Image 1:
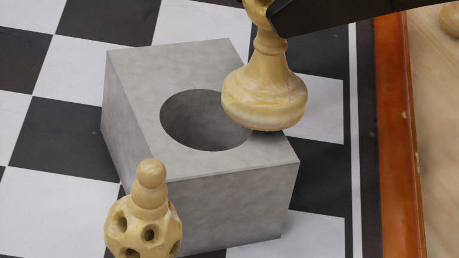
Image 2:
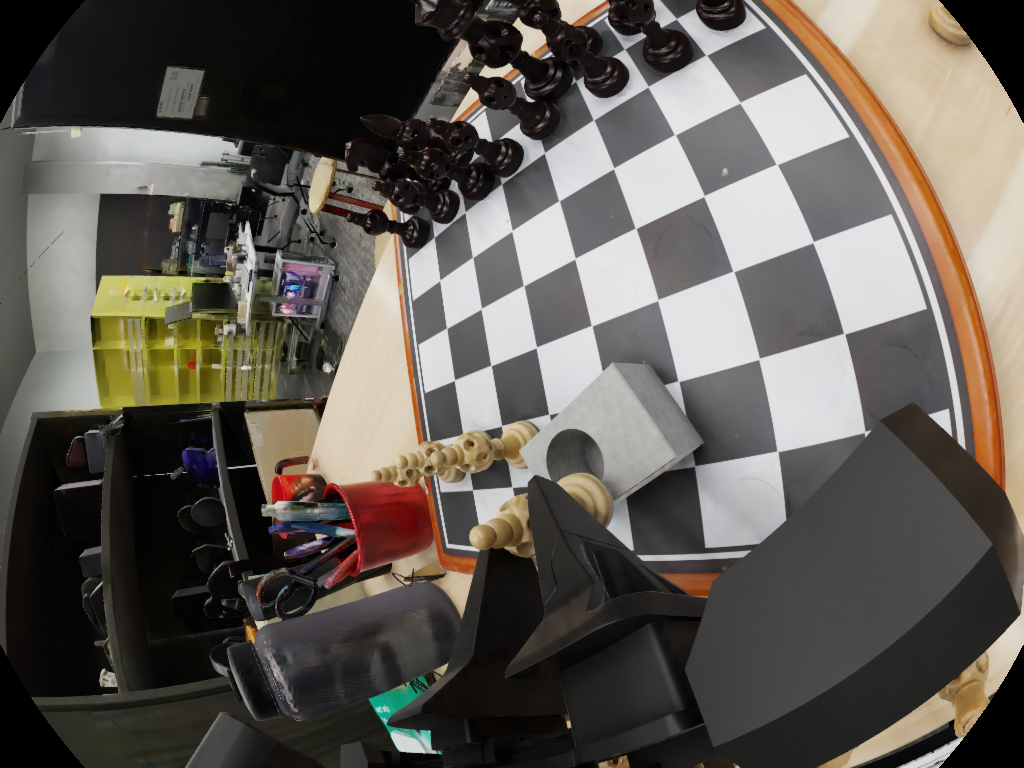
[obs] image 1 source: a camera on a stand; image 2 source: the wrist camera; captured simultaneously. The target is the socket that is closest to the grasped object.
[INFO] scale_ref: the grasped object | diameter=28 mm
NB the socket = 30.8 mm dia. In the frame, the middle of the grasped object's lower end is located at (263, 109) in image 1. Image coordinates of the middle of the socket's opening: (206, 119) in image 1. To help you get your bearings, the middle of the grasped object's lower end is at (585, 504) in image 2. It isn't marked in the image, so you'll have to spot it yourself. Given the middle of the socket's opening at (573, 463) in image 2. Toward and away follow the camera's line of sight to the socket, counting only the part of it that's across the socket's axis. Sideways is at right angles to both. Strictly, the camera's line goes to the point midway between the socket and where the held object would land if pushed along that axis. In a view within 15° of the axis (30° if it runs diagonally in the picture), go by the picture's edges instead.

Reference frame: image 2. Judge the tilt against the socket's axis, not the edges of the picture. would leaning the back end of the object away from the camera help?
yes
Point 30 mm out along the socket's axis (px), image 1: (219, 45)
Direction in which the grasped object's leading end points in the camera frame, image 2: [0.62, 0.08, 0.78]
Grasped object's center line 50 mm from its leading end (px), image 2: (512, 531)
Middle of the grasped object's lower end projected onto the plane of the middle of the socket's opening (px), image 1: (261, 117)
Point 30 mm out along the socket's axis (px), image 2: (527, 477)
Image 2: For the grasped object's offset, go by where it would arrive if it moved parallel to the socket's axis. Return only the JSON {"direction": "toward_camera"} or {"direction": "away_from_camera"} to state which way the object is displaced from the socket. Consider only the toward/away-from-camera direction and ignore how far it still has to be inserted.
{"direction": "toward_camera"}
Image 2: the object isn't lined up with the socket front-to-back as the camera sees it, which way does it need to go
back, away from the camera
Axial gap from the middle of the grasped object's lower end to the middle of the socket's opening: 3.7 mm
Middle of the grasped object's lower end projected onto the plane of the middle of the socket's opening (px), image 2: (590, 502)
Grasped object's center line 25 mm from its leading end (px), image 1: (271, 42)
